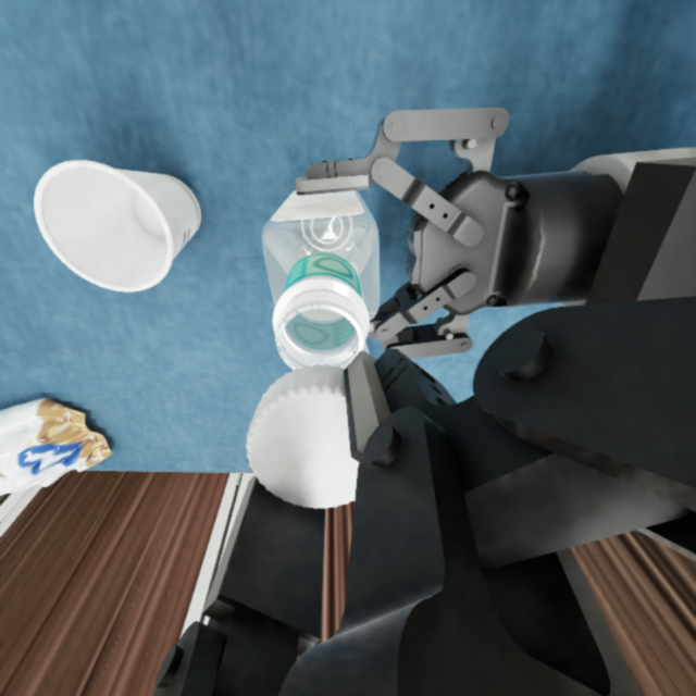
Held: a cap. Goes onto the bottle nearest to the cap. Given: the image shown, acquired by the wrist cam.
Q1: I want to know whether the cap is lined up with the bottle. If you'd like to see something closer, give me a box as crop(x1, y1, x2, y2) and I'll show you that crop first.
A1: crop(140, 200, 450, 510)
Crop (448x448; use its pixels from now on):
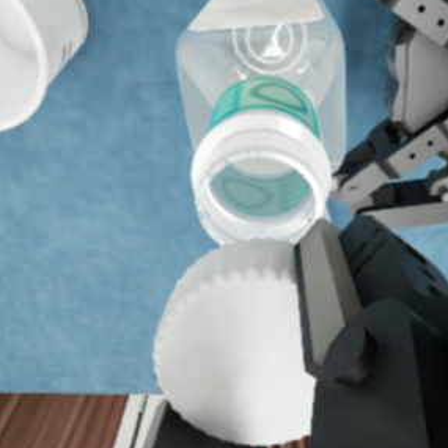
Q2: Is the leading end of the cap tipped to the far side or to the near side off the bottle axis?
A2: Far side
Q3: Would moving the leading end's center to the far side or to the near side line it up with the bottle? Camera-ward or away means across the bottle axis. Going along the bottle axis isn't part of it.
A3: Near side
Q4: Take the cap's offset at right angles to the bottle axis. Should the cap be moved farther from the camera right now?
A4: No
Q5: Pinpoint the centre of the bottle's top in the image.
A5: x=260, y=208
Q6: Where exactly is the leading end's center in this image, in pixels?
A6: x=262, y=322
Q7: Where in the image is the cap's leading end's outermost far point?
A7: x=258, y=398
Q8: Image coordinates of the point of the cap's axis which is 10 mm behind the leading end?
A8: x=260, y=353
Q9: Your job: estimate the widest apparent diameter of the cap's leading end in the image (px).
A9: 187
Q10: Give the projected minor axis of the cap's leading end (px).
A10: 162
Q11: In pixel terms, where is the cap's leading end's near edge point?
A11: x=267, y=235
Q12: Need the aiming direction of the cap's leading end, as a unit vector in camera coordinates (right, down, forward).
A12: [-0.04, -0.33, 0.94]
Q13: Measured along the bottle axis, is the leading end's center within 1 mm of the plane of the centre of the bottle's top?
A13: No
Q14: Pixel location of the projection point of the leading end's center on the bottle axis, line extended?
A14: x=254, y=292
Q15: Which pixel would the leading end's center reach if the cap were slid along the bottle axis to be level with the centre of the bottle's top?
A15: x=266, y=235
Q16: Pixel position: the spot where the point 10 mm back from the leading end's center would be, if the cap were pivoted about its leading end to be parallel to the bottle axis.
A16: x=261, y=363
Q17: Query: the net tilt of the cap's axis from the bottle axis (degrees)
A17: 13
